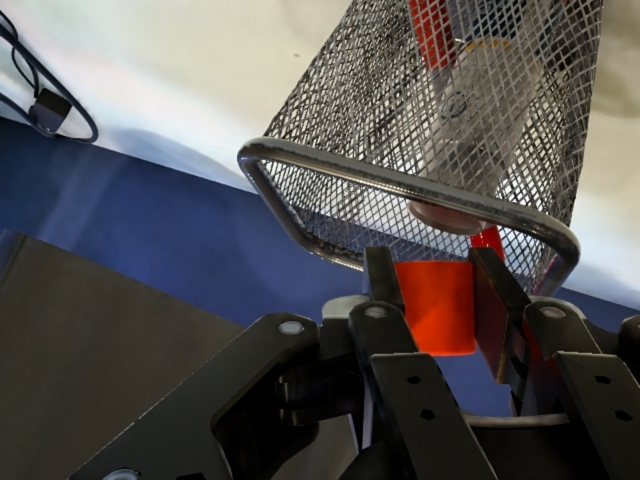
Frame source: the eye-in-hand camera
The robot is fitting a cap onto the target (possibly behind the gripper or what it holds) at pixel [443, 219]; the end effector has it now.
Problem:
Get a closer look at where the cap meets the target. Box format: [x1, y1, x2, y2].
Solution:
[330, 180, 540, 390]
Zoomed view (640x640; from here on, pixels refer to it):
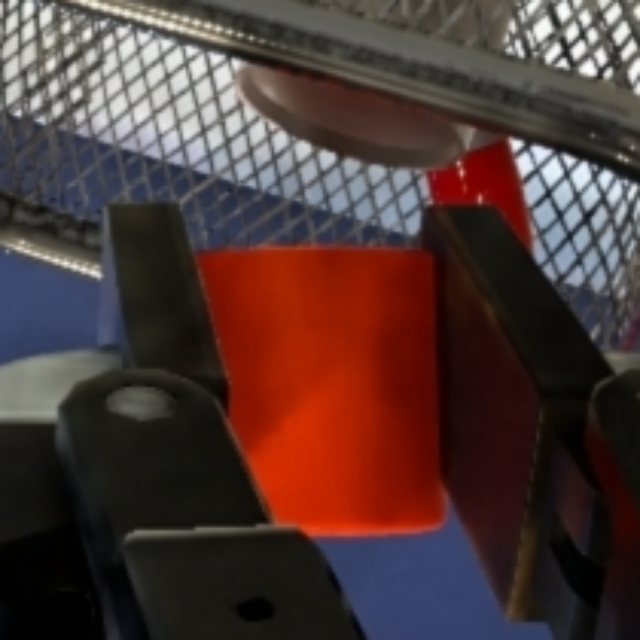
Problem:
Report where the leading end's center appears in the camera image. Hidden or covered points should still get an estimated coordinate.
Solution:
[293, 258]
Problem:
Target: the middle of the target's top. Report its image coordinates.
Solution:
[346, 119]
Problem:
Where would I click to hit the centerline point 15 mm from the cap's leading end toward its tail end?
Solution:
[298, 416]
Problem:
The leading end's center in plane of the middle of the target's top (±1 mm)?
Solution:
No
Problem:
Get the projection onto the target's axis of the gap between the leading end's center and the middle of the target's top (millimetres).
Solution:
15
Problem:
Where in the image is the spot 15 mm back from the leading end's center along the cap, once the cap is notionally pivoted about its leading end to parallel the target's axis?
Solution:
[241, 404]
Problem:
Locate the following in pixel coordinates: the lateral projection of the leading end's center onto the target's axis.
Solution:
[296, 260]
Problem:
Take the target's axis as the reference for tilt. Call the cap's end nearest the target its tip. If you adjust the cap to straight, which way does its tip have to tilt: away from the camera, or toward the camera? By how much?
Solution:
Away from the camera, 10 degrees
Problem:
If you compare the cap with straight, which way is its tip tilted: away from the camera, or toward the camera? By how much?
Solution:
Toward the camera, 10 degrees
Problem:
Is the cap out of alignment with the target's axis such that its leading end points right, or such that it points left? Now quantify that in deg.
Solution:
21 degrees left
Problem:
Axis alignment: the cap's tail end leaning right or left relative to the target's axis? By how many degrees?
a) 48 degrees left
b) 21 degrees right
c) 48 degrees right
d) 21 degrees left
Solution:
b
